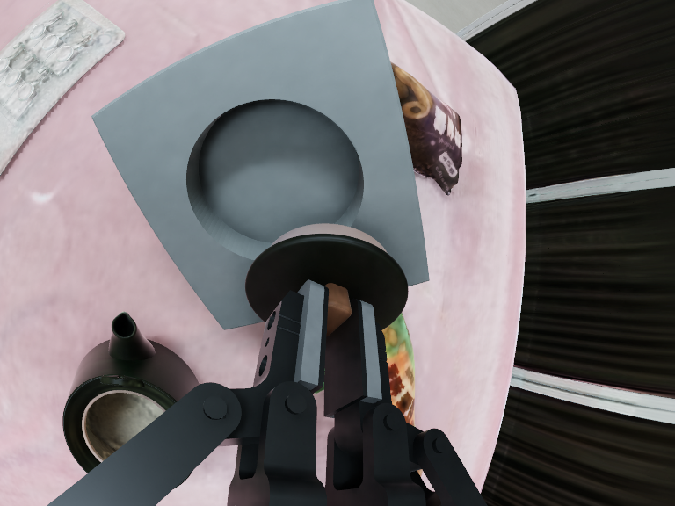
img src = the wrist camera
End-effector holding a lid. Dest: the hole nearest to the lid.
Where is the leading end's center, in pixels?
(327, 274)
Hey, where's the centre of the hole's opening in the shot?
(272, 190)
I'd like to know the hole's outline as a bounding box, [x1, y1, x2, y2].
[186, 99, 363, 263]
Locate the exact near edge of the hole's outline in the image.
(275, 99)
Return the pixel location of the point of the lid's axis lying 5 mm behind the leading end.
(326, 283)
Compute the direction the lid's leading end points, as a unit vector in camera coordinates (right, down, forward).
[0.02, -0.68, 0.74]
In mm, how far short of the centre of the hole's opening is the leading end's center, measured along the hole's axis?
7.0 mm
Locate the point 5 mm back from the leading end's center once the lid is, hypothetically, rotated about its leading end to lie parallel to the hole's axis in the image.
(327, 282)
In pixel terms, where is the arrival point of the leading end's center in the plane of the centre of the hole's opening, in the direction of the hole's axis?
(326, 263)
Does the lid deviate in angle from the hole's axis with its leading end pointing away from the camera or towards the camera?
towards
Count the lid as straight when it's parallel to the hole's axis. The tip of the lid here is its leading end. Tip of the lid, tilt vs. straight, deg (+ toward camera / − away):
7°
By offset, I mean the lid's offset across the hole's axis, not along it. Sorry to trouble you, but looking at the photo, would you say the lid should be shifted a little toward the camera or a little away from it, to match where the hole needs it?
toward
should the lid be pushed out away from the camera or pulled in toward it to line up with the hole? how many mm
pulled in toward the camera, 31.4 mm
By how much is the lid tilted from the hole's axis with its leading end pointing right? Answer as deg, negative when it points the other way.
4
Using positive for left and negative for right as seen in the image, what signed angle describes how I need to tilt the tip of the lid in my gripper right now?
4°
